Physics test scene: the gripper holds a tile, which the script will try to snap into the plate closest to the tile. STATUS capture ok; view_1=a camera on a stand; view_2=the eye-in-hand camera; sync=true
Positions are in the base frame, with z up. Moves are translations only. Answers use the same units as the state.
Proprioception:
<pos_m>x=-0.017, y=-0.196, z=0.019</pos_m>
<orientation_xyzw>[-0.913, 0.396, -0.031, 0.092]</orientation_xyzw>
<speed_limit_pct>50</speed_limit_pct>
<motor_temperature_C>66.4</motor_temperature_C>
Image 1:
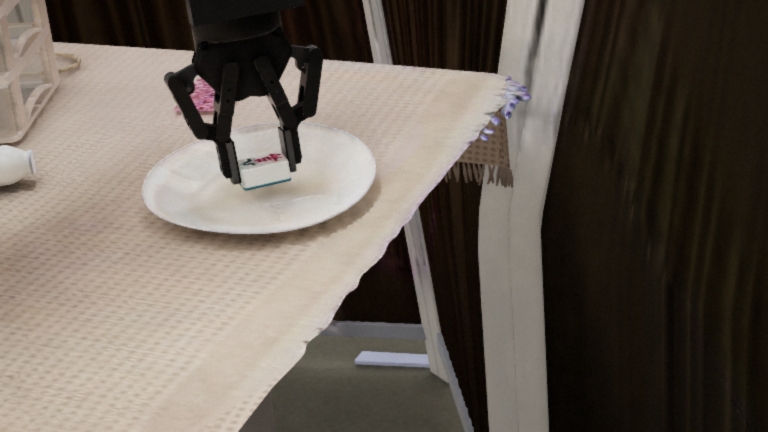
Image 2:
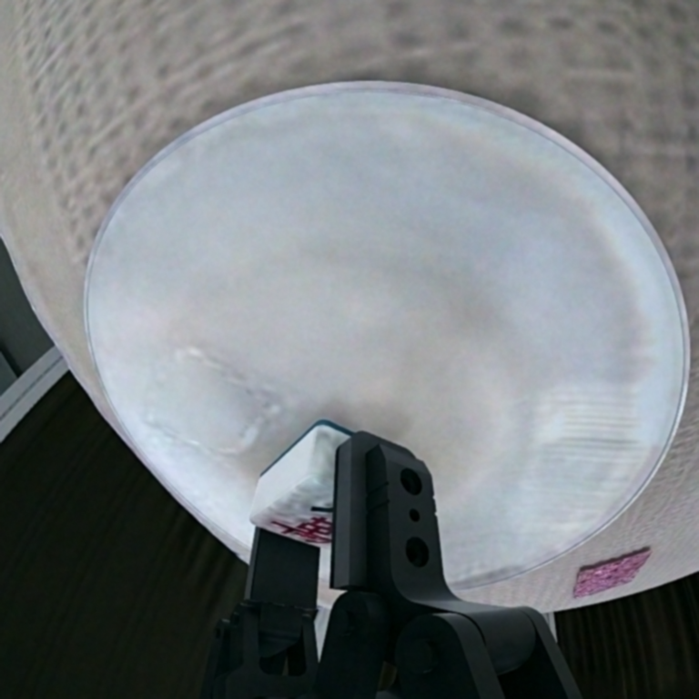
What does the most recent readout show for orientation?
[-0.913, 0.396, -0.031, 0.092]
